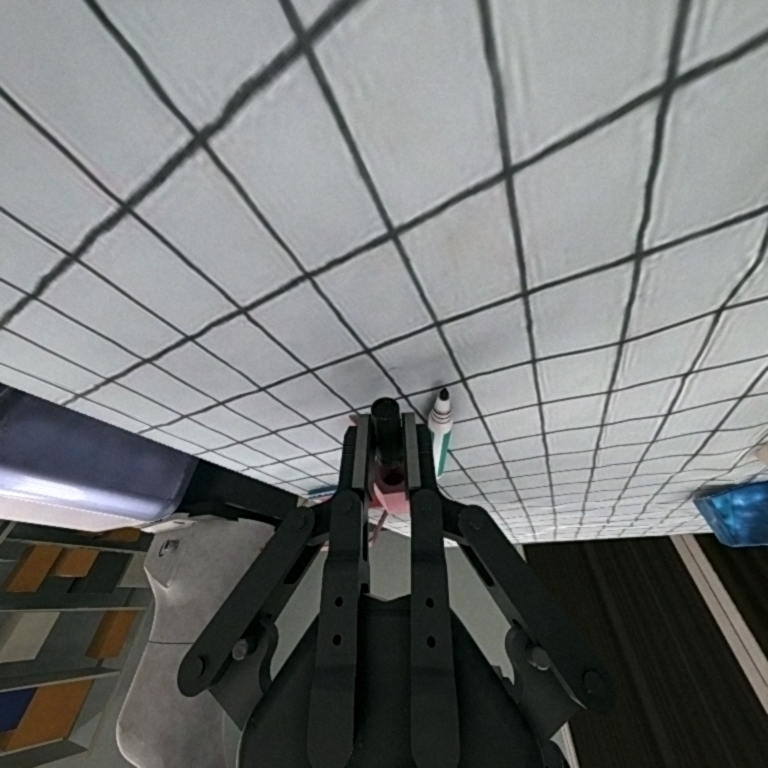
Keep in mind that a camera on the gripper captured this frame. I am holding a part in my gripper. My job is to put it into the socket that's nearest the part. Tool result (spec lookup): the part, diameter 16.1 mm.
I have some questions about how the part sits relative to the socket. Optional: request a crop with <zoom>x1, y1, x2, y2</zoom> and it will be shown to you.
<zoom>330, 380, 440, 490</zoom>
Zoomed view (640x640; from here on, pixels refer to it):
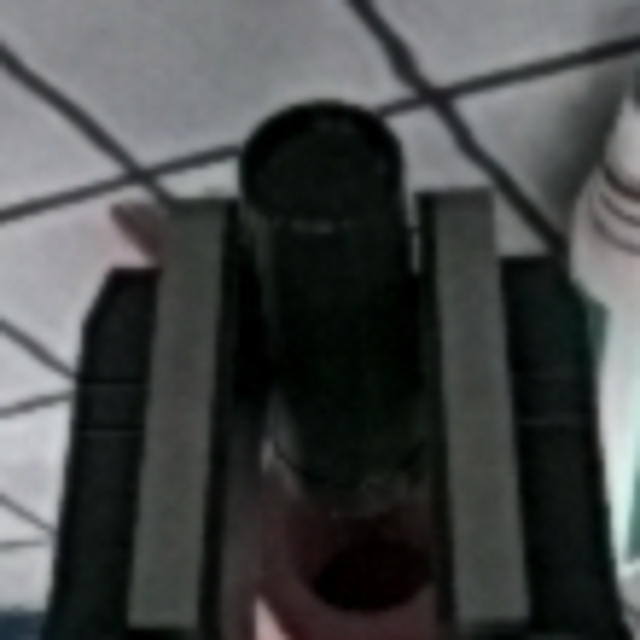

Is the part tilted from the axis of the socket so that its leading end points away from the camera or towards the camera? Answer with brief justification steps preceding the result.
Leading end at (353, 444)
30 mm back along its center line: (331, 261)
If it were straight, that would be at (327, 301)
The difference has a component of 39.6 px away from the camera
At about 10.39 px/mm, that's 39.6 / 10.39 = 3.8 mm
Its back end leans asin(3.8 / 30) = 7° that way, so its leading end points towards the camera
Final answer: Towards

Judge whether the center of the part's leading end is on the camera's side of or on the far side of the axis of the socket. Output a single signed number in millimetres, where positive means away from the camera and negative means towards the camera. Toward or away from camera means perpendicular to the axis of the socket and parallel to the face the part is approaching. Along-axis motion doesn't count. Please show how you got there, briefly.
Leading end at (353, 444), socket at (366, 531)
Gap along the axis ≈ 16.5 mm
Pushed straight in, it lands at (364, 506)
Its miss has a component of 24.8 px away from the camera
Scale that way ≈ 9.17 px/mm
Offset = 24.8 / 9.17 = 2.7 mm
Final answer: 2.7

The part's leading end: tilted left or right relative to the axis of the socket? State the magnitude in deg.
Left, 2°

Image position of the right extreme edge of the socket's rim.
(445, 516)

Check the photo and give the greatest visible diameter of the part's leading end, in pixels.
163 px

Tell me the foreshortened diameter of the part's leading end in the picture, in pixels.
144 px

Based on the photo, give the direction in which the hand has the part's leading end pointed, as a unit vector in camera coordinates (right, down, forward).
[0.08, 0.71, 0.70]

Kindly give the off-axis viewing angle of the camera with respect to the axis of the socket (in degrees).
20°
